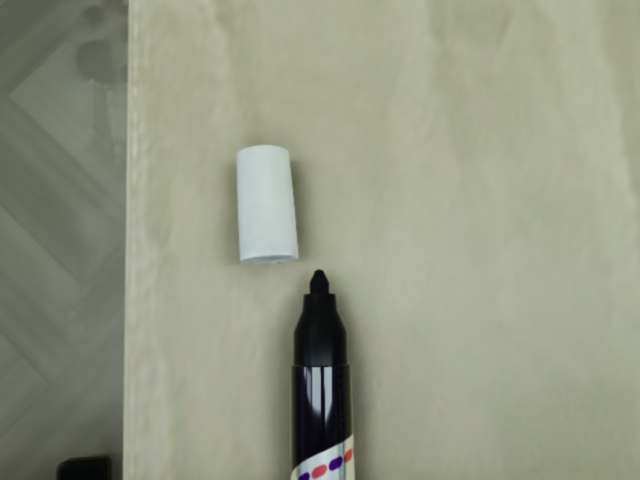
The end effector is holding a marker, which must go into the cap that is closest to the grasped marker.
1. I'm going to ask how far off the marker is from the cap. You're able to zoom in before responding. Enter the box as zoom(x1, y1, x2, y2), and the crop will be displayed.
zoom(170, 190, 430, 450)
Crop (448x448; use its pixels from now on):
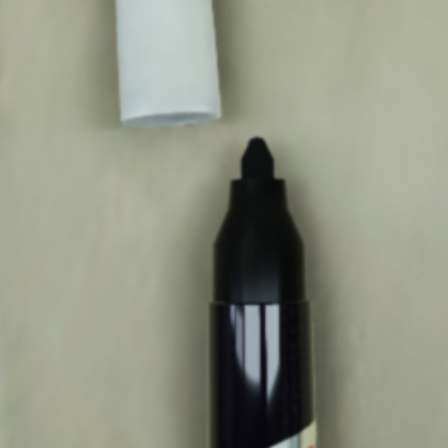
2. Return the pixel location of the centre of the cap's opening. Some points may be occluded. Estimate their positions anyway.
(171, 119)
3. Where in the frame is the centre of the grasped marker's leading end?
(256, 136)
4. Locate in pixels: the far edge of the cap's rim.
(174, 125)
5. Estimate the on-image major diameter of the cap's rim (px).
97 px
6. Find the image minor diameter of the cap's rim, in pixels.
13 px
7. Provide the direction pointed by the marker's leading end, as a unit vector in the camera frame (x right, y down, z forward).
[-0.02, -0.98, 0.19]
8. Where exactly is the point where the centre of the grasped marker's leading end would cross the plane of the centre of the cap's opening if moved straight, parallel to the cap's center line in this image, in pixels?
(255, 114)
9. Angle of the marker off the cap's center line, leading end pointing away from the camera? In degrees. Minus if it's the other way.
1.4
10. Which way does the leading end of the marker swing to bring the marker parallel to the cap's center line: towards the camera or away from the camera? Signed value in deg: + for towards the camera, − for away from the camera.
1.4
